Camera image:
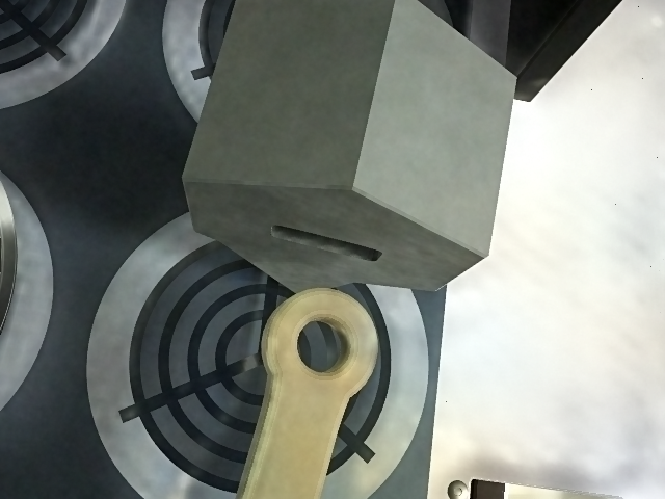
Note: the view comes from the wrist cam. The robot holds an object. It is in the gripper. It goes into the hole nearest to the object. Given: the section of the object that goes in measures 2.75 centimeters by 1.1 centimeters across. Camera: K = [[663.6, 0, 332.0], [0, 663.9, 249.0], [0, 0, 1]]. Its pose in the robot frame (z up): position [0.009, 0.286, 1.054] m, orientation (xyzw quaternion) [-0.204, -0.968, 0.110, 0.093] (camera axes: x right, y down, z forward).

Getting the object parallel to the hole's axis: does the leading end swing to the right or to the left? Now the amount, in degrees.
left, 3.8°

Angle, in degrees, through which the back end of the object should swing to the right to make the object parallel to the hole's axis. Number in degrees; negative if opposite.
+3.8

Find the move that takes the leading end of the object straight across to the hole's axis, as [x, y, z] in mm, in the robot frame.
[4.1, -3.1, -0.3]

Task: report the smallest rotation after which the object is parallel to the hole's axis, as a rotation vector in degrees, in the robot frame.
[1, -1, 4]

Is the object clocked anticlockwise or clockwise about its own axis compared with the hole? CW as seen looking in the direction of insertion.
clockwise

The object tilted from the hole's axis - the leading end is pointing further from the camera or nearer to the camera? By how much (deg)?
nearer, 1.1°

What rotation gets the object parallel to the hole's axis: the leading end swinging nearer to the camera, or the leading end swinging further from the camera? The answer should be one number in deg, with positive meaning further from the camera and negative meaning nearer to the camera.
+1.1

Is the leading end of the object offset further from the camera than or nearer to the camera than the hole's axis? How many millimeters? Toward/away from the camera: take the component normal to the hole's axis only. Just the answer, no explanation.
further, 0.1 mm

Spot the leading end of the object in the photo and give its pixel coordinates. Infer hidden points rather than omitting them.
(335, 292)

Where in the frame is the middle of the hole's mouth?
(325, 243)

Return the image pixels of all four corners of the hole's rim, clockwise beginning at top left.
(272, 223), (384, 251), (375, 262), (270, 236)

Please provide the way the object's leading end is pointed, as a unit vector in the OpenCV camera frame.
[0.28, -0.93, 0.26]

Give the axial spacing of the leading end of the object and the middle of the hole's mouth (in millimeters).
11.7 mm

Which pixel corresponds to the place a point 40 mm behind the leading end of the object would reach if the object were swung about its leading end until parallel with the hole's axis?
(298, 457)

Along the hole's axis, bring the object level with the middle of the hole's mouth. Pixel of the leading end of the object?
(345, 248)
